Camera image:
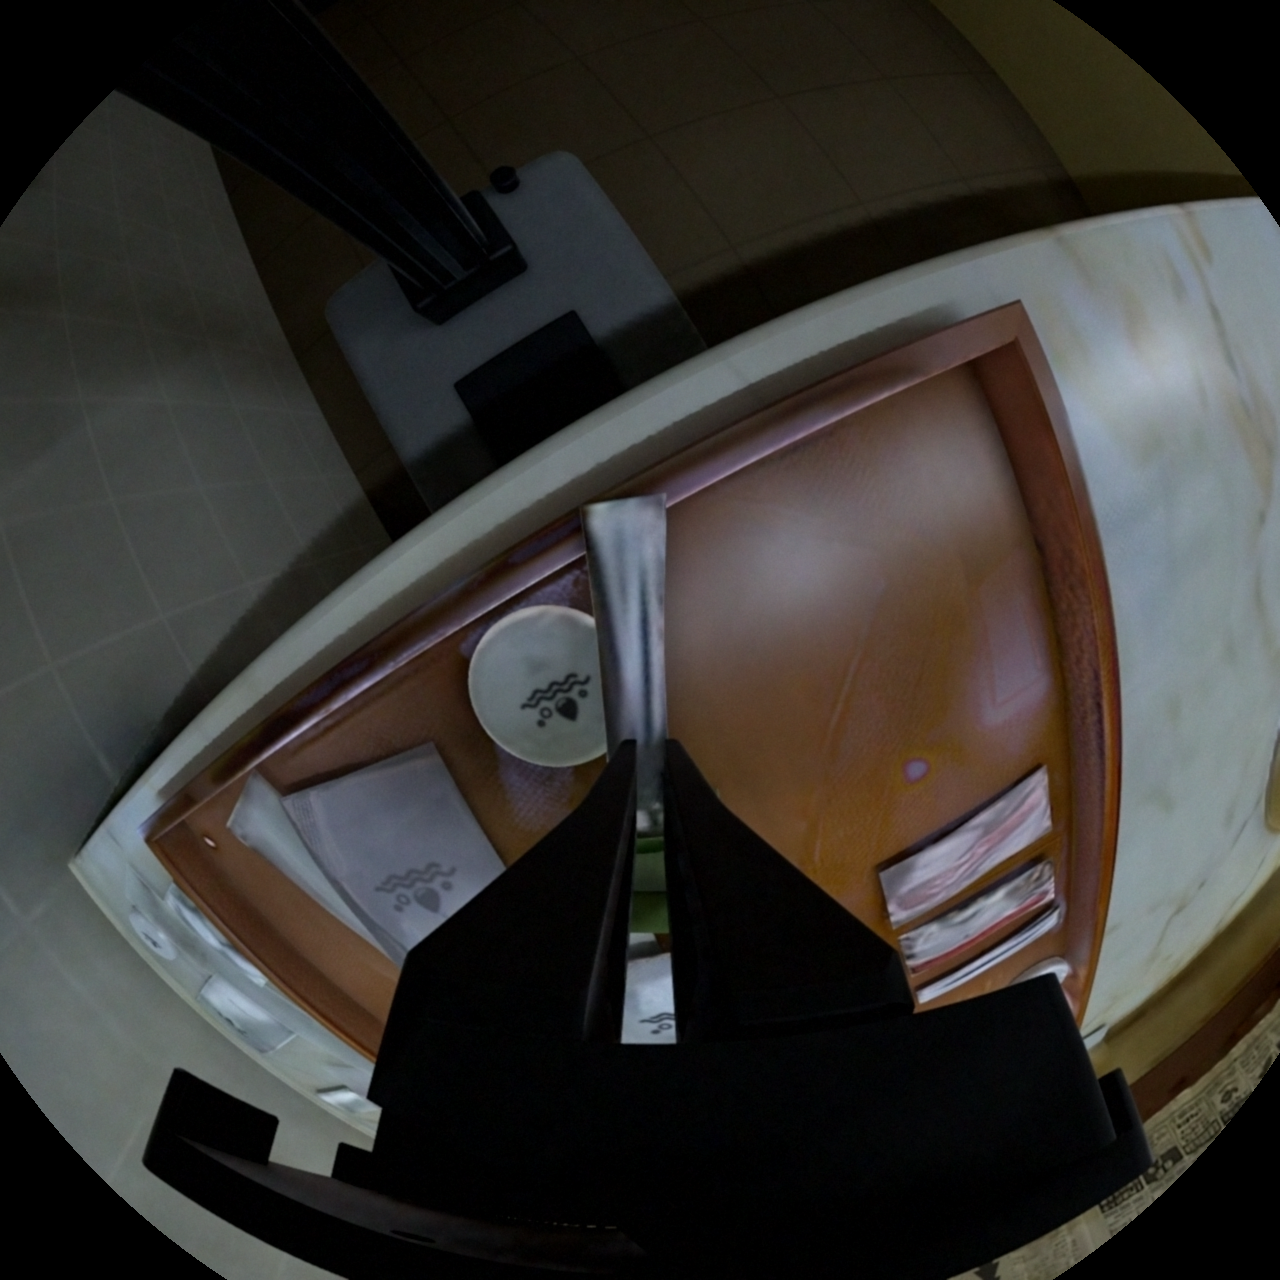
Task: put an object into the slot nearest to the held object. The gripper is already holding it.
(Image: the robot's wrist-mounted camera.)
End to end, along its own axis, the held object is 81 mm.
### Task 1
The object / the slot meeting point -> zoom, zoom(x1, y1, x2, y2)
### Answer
zoom(500, 600, 780, 880)
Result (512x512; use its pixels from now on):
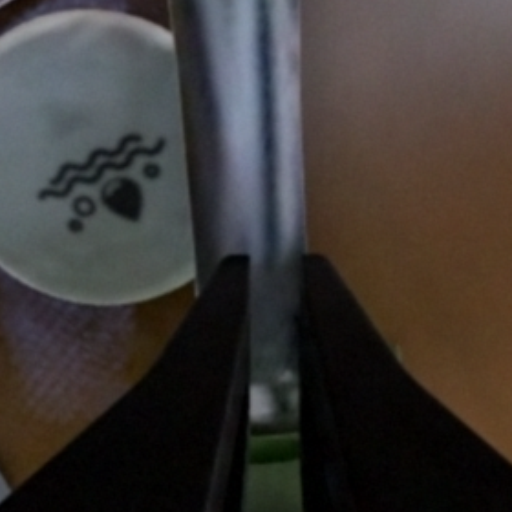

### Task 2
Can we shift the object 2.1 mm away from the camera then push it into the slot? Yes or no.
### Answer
No. That move goes the wrong way. Move the object 2.1 mm towards the camera. Then guide it straight in.

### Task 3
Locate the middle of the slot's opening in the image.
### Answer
[261, 451]

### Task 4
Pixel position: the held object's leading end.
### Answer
[263, 440]

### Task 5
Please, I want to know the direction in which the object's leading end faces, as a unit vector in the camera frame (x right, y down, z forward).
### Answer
[0.05, 0.95, 0.30]

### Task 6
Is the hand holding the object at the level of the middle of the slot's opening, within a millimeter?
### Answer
yes

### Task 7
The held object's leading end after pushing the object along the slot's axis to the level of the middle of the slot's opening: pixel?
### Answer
[263, 441]
